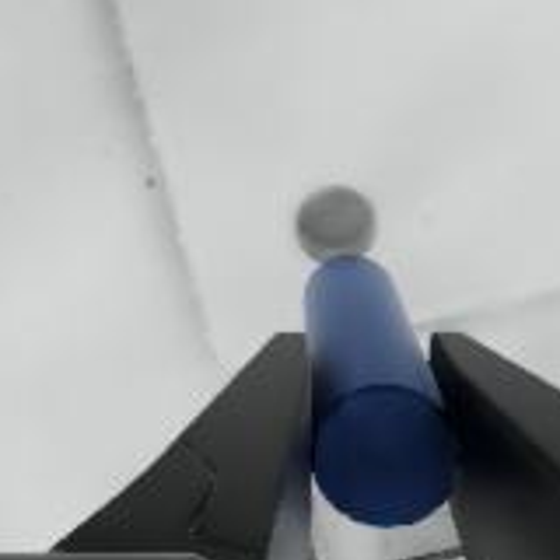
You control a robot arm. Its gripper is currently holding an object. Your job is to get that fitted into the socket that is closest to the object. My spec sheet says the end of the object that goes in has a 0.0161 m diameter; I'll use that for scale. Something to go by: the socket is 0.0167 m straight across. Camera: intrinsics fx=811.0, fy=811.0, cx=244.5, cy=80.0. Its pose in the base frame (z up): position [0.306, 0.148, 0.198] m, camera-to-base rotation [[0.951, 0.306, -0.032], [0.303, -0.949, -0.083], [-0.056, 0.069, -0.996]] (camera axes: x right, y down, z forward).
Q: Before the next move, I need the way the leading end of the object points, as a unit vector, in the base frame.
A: [0.00, -0.01, -1.00]
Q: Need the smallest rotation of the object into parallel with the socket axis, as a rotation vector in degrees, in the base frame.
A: [0, 0, 0]
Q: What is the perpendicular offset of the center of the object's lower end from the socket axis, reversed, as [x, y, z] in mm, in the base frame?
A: [-2.2, 4.4, 0.0]
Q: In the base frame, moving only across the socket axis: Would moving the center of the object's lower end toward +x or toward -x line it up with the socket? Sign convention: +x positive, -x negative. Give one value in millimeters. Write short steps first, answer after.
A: Move to the right ≈ 0.3 mm, along [0.86, 0.50, 0.00]
Move away from the viewer ≈ -4.9 mm, along [0.50, -0.86, 0.00]
x: 0.3 × 0.86 + -4.9 × 0.5 = -2.2 mm
Final answer: -2.2
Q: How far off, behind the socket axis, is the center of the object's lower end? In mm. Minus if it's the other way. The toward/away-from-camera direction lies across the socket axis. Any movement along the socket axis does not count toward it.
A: 4.9
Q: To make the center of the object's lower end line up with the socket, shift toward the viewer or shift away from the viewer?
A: toward
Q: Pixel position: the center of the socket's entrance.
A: [335, 226]
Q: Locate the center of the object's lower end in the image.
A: [350, 301]
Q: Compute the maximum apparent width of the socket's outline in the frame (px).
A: 82 px
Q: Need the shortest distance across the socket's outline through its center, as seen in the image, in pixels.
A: 80 px
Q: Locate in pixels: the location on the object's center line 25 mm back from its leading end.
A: [364, 361]
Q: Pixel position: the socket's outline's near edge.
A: [327, 186]
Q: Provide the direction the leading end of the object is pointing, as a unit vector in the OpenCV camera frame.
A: [0.05, -0.06, 1.00]
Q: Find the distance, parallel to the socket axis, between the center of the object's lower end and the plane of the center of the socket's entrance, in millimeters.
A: Unclear when looking along the axis: probably 28 to 46 mm. A side view would settle it.
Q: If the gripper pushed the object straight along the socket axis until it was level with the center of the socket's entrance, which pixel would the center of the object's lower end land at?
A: [339, 249]
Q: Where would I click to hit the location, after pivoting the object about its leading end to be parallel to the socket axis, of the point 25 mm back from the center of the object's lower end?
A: [363, 362]
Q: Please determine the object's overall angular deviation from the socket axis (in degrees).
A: 0°
